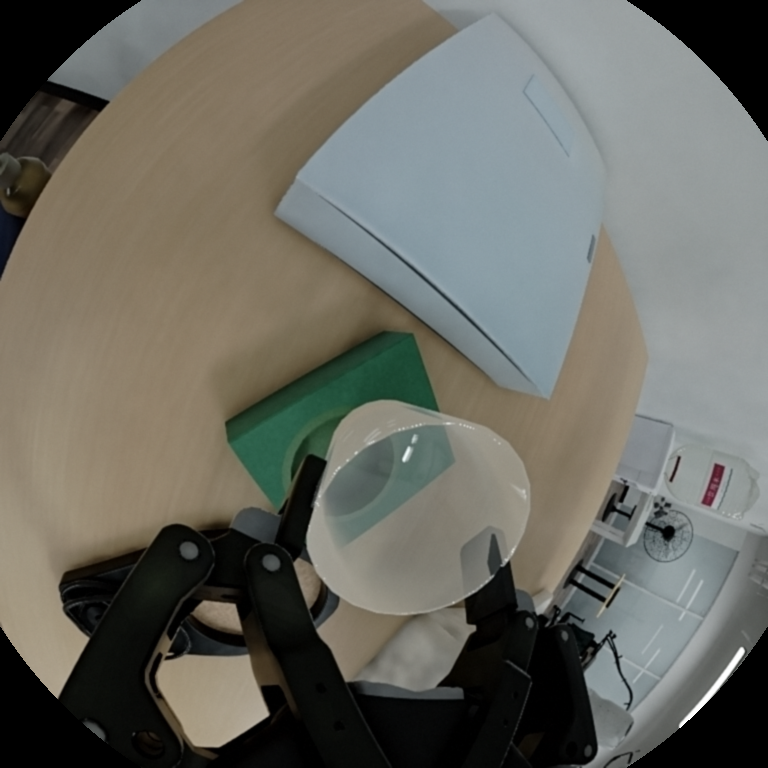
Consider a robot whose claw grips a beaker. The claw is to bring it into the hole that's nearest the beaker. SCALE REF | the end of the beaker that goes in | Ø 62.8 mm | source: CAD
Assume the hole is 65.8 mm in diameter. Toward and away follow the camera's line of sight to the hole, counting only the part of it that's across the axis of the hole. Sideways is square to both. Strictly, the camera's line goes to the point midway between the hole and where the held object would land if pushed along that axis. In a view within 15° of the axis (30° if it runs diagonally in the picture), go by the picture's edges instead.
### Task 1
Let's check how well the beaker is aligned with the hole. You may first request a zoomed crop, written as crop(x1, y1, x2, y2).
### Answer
crop(230, 350, 580, 700)
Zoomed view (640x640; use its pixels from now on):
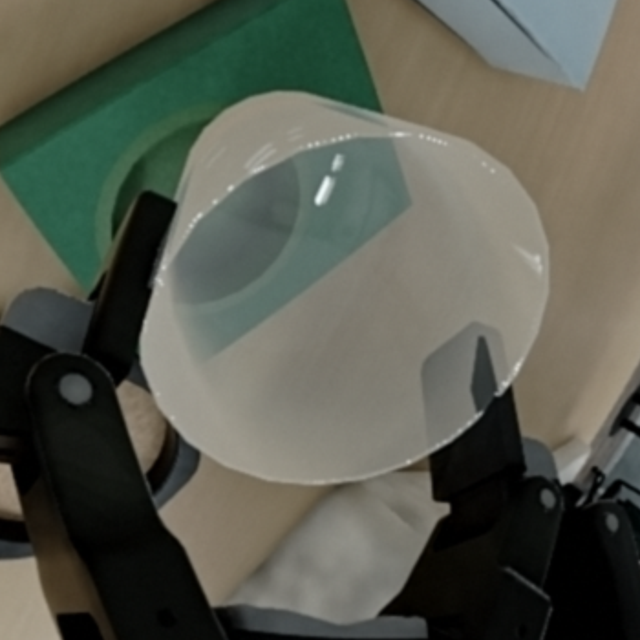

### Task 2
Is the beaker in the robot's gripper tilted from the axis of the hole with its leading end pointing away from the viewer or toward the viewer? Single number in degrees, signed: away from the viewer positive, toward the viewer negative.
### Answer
19

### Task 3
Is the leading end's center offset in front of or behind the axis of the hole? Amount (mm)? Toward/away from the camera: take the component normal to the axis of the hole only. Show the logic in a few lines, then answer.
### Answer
Leading end at (283, 191), hole at (211, 217)
Gap along the axis ≈ 17.7 mm
Pushed straight in, it lands at (255, 170)
Its miss has a component of 2.1 px away from the viewer
Scale that way ≈ 2.56 px/mm
Offset = 2.1 / 2.56 = 0.8 mm
Final answer: Behind, 0.8 mm
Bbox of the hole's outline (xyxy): [111, 117, 300, 304]
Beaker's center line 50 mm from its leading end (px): (322, 262)
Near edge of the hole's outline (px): (139, 157)
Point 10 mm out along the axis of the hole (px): (225, 230)
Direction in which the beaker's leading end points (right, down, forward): [-0.17, -0.10, 0.98]
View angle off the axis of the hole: 35°
